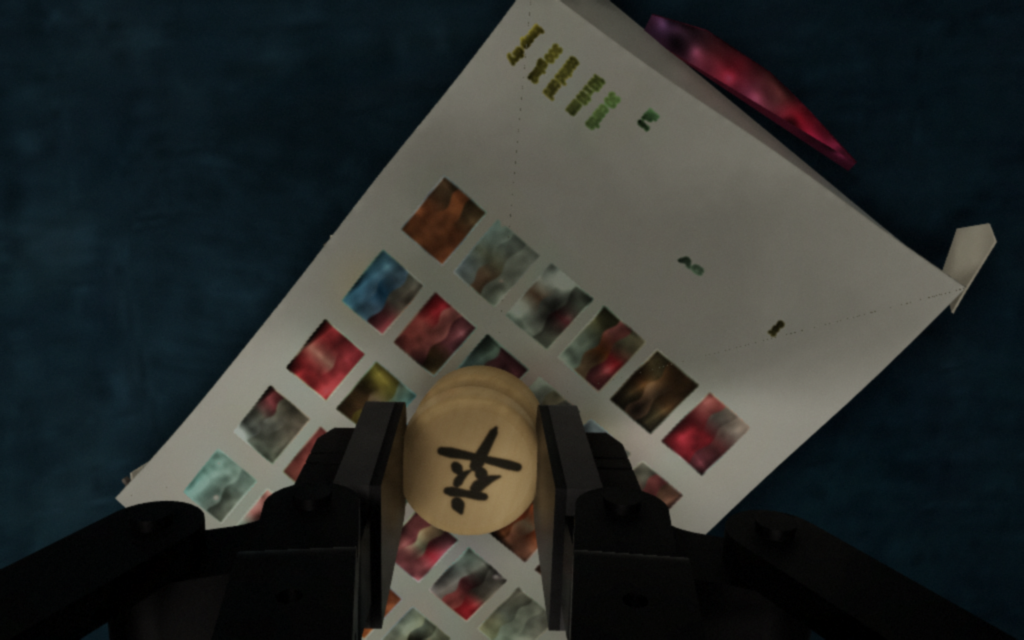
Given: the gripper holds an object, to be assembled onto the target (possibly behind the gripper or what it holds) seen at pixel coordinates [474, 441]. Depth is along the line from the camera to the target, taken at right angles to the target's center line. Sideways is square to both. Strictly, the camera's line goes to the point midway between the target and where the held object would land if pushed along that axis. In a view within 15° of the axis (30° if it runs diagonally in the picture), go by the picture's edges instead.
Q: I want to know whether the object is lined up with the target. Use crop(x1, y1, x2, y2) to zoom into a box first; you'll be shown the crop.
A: crop(340, 330, 610, 600)
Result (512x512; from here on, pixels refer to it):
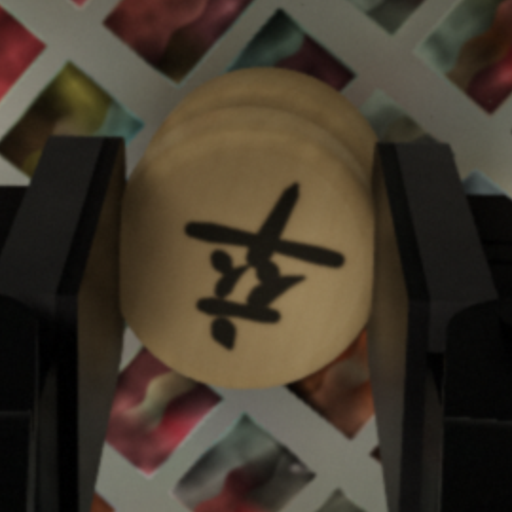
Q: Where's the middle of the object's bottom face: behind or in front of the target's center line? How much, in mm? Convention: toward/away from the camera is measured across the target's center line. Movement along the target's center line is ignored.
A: 0 mm
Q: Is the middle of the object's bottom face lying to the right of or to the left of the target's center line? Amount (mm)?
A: 0 mm
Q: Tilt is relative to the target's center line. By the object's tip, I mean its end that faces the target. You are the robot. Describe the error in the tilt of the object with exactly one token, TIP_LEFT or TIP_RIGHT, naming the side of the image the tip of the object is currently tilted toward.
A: TIP_LEFT
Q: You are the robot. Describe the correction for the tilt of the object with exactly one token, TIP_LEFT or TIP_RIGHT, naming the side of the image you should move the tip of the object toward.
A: TIP_RIGHT
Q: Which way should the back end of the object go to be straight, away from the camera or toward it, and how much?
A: Away from the camera, 7 degrees.
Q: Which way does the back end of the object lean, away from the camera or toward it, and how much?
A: Toward the camera, 7 degrees.
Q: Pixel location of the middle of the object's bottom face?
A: [248, 229]
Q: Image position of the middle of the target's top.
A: [255, 210]
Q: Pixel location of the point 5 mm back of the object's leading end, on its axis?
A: [247, 247]
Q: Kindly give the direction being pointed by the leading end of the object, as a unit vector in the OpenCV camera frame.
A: [-0.03, -0.18, 0.98]
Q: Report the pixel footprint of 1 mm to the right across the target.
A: 10.0
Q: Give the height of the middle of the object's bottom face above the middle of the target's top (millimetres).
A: 6 mm
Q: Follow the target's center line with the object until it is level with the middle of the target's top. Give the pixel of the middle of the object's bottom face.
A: [259, 208]
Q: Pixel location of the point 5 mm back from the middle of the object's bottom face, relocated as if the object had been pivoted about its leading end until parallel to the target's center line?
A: [238, 249]
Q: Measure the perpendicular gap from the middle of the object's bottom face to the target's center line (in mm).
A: 0 mm
